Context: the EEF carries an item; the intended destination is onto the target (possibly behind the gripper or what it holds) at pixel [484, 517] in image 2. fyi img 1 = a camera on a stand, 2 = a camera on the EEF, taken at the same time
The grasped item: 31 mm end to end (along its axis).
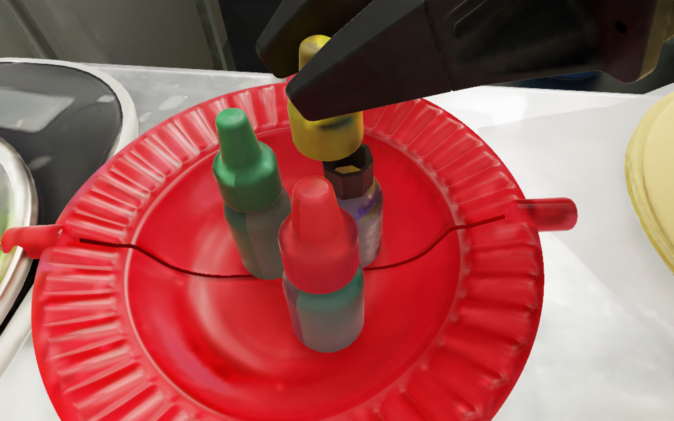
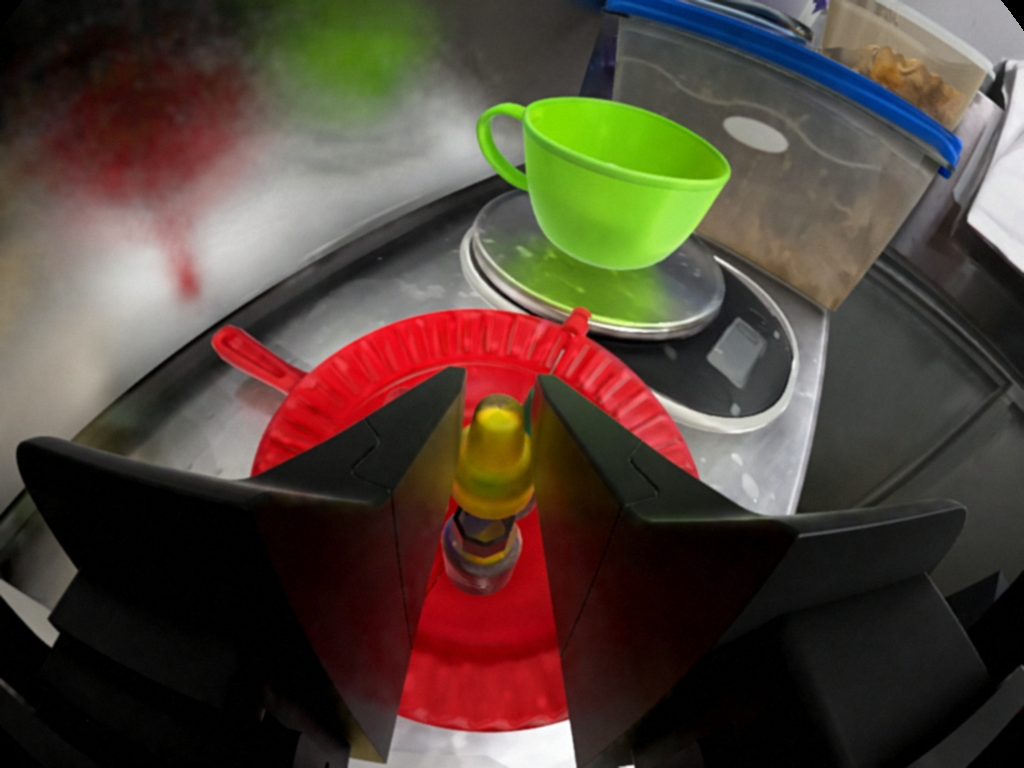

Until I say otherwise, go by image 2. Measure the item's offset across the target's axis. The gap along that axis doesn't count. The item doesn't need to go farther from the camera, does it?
No, it doesn't.

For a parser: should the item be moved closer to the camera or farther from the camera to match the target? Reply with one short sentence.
It should be moved closer to the camera.

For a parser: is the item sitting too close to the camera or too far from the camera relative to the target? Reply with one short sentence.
It is too far from the camera.
